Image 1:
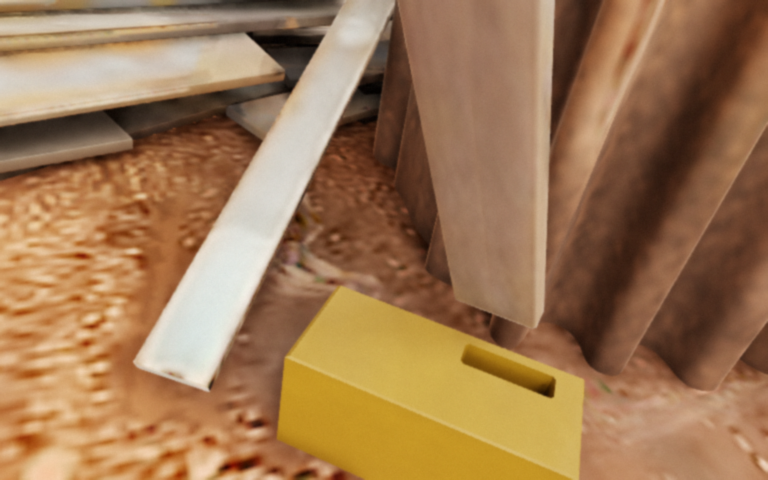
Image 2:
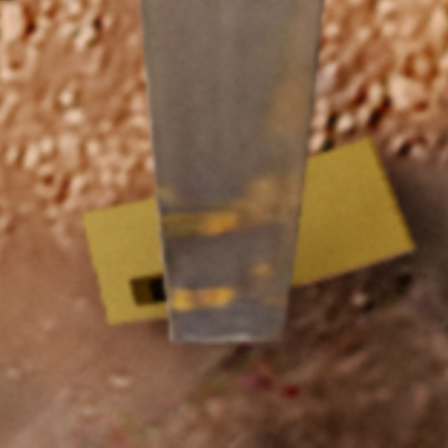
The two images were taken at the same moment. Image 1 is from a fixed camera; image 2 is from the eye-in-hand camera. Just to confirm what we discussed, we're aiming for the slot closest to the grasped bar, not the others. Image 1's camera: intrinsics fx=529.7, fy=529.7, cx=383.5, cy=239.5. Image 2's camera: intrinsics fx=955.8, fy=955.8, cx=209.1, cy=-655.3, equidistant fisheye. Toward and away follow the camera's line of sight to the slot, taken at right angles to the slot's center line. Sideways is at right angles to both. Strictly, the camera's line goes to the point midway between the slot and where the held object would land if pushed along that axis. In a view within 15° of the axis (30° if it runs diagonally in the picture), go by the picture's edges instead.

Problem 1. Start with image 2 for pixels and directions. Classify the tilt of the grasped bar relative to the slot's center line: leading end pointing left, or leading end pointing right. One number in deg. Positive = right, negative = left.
-9

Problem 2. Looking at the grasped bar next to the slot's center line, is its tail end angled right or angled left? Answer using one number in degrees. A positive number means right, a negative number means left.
9

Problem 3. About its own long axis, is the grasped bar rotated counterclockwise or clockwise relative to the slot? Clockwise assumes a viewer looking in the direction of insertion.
clockwise

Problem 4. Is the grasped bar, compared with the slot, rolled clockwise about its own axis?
yes

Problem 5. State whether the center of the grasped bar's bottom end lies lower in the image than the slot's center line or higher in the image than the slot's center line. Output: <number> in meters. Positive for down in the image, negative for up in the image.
0.010

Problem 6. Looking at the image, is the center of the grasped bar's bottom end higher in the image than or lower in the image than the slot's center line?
lower

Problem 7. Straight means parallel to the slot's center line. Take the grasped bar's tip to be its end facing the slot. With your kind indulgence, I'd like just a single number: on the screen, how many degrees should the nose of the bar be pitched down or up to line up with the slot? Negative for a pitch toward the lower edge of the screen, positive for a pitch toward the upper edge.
+24°

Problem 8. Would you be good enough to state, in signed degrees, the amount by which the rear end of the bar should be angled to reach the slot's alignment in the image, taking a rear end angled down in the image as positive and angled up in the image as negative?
+24°
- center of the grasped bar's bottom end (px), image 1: (497, 303)
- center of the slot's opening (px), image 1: (508, 370)
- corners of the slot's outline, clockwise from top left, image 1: (466, 342), (556, 377), (553, 399), (459, 362)
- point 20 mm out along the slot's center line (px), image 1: (537, 305)
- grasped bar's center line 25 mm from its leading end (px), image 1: (492, 237)
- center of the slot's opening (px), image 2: (183, 282)
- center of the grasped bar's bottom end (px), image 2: (227, 329)
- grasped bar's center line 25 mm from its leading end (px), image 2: (227, 282)
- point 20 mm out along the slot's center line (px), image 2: (161, 282)
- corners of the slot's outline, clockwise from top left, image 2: (128, 278), (231, 256), (240, 285), (136, 307)
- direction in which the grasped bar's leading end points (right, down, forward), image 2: [0.01, 0.99, 0.16]
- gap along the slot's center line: 0.007 m
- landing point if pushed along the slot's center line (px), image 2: (233, 327)
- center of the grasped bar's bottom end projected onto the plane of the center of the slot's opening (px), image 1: (489, 325)

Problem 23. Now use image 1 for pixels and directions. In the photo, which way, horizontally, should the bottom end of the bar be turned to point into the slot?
Left

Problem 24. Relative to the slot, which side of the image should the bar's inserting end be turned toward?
Left
